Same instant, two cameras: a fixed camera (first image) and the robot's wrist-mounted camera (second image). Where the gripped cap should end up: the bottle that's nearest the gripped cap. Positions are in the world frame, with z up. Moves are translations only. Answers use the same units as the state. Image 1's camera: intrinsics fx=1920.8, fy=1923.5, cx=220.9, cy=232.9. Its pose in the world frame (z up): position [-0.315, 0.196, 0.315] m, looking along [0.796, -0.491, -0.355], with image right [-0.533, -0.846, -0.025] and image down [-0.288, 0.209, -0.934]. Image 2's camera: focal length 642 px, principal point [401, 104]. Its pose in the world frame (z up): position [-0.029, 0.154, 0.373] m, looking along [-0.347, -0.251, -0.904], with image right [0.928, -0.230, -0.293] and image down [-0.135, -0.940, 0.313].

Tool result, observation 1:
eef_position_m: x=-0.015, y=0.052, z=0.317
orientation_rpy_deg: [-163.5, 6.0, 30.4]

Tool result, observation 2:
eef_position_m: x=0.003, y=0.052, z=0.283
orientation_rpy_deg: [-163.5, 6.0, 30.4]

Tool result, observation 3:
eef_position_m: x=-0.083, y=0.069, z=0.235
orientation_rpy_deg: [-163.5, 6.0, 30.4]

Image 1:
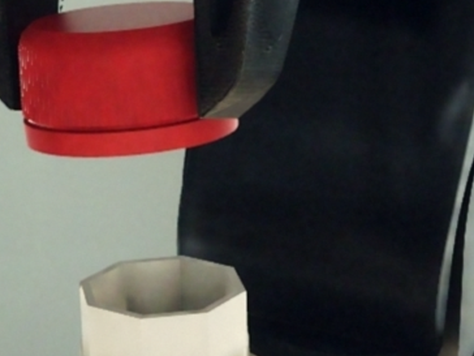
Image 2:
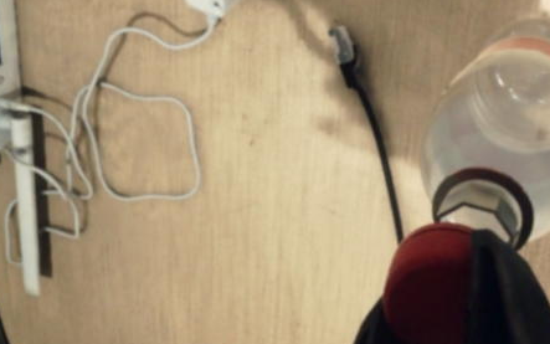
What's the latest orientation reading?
[-163.5, 6.0, 30.4]
